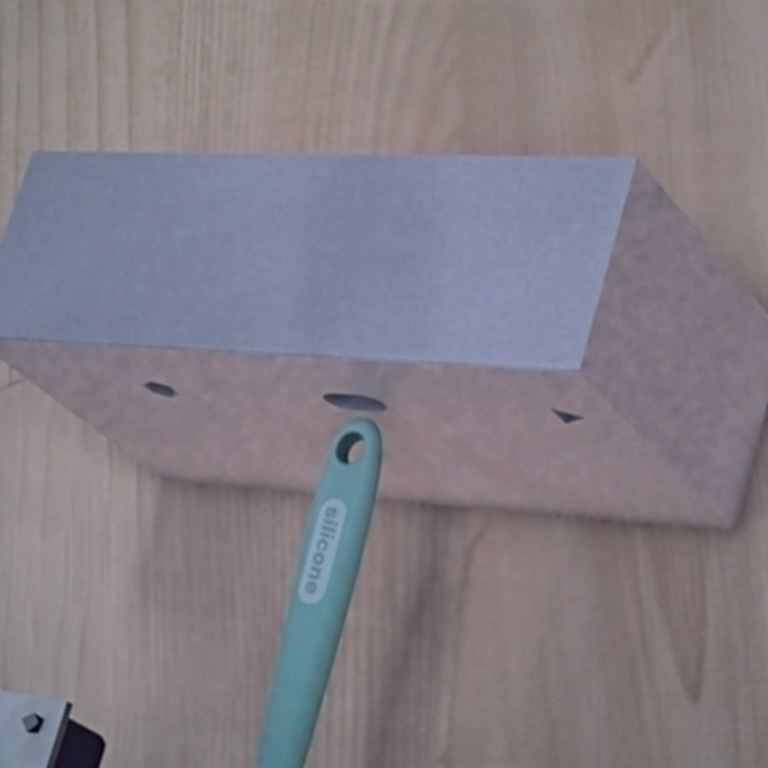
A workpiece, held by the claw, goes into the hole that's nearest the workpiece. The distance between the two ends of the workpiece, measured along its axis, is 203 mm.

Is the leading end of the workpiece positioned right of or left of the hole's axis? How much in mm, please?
right, 3.2 mm
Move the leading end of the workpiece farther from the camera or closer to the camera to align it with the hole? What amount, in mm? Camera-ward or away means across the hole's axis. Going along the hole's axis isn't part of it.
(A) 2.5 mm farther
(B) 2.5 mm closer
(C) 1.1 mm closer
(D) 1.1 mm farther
C
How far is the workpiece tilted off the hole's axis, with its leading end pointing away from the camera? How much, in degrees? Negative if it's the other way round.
-5
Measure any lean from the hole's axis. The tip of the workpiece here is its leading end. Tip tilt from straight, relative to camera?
5° toward the camera.
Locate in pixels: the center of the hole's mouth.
(354, 402)
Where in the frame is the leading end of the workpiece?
(364, 418)
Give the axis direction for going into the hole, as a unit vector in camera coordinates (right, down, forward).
[0.27, -0.91, 0.33]
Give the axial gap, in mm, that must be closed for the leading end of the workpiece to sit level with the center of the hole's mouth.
2.6 mm
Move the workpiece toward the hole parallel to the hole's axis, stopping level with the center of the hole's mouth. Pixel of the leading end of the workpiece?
(367, 407)
